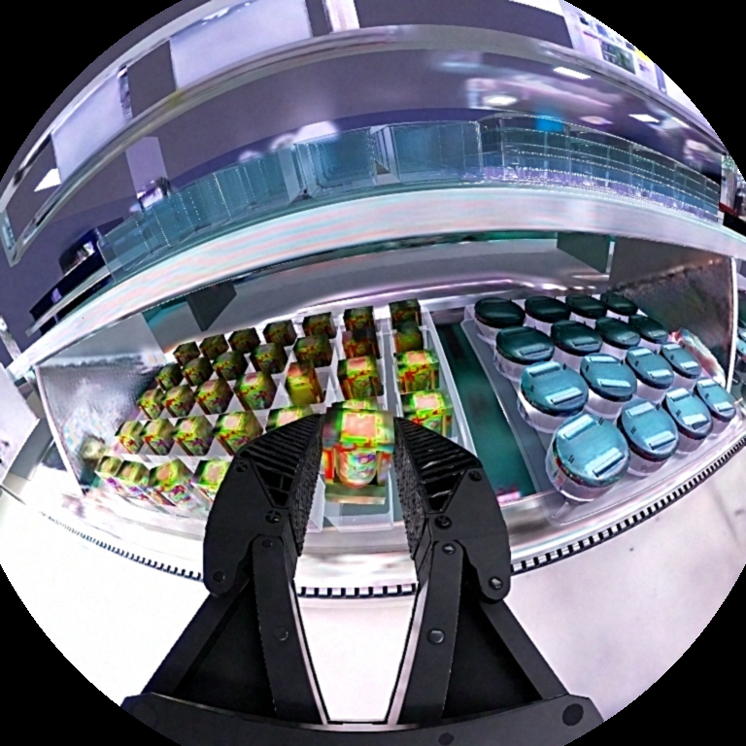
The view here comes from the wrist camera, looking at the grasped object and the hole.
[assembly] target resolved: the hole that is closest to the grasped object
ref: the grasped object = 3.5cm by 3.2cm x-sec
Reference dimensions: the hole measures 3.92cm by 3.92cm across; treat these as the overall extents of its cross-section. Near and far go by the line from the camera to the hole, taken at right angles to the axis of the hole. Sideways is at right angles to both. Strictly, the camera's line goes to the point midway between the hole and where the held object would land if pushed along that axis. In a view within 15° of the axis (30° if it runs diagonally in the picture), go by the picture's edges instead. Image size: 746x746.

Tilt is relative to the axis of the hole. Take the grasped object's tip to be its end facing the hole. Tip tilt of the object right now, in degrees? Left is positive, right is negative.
+13.0°

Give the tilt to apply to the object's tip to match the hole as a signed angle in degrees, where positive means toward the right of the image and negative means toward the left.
+13.0°
